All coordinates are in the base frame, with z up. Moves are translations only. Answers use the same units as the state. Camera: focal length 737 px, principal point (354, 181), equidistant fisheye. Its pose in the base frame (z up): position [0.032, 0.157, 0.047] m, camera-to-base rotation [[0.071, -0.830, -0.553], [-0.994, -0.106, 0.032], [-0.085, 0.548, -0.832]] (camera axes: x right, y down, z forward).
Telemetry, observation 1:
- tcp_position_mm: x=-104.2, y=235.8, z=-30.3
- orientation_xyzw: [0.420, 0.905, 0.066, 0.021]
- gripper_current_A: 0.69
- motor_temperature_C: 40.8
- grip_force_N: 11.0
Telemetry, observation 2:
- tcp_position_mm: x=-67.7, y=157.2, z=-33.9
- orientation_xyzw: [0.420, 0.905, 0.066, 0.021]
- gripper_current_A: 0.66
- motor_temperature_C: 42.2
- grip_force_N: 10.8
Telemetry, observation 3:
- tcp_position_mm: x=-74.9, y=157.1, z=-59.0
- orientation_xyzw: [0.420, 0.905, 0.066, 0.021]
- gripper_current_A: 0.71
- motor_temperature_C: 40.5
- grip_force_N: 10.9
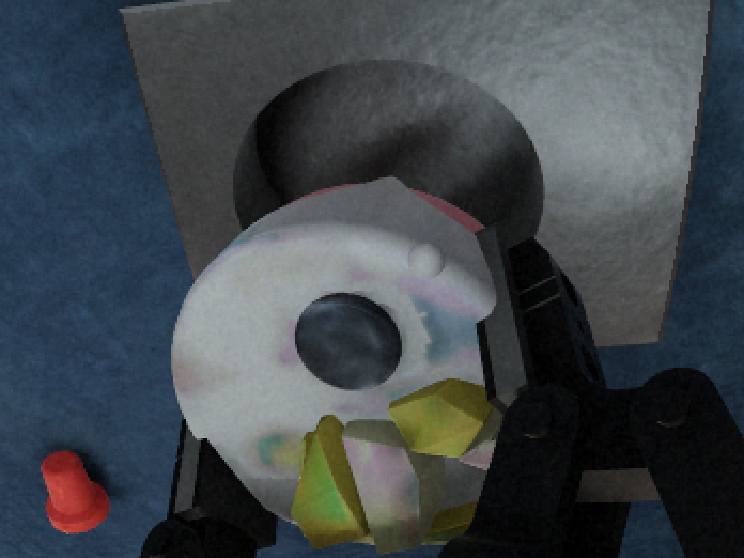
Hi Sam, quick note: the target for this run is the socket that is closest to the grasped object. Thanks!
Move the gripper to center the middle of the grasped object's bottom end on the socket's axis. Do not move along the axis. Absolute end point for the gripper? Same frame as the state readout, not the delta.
x=-59.7, y=158.5, z=-59.0

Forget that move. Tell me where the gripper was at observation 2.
x=-67.7, y=157.2, z=-33.9

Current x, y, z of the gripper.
x=-74.9, y=157.1, z=-59.0
